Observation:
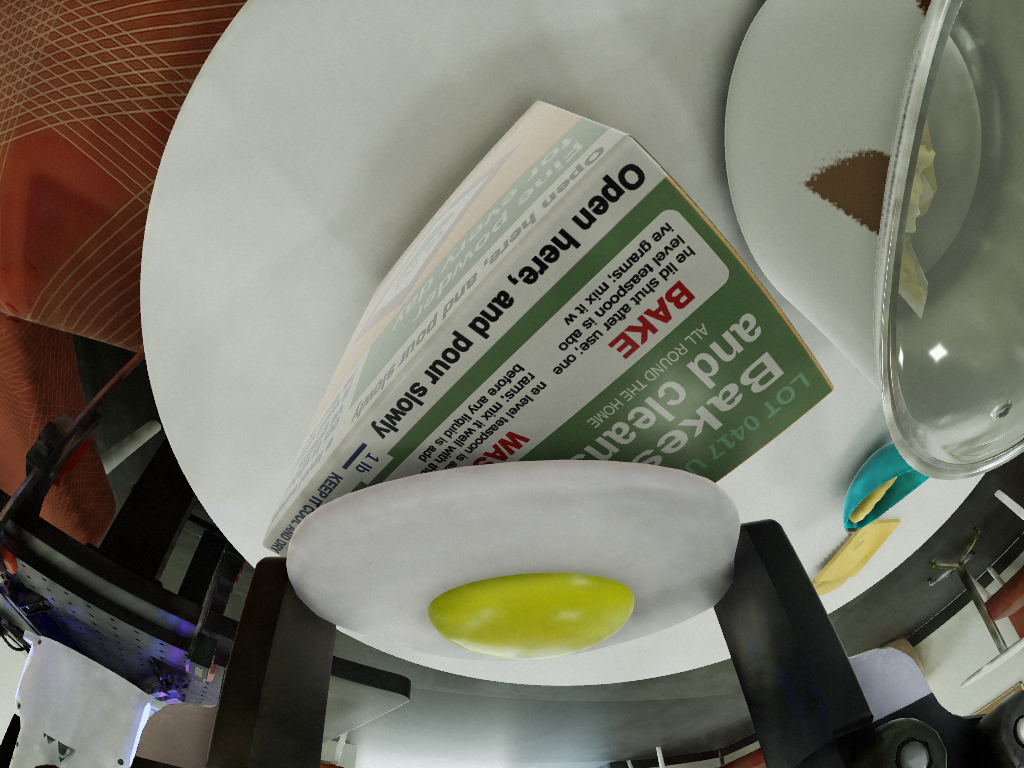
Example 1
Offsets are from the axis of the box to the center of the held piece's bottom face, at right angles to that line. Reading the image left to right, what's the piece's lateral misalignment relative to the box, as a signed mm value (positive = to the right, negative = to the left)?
+1.0 mm

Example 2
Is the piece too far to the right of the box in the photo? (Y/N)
Y

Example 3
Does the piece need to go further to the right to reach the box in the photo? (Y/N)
N

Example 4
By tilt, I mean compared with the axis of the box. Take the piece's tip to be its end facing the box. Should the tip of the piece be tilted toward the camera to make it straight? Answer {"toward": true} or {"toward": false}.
{"toward": false}

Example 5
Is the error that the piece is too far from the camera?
Yes

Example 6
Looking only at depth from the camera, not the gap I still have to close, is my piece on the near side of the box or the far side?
It's on the far side.
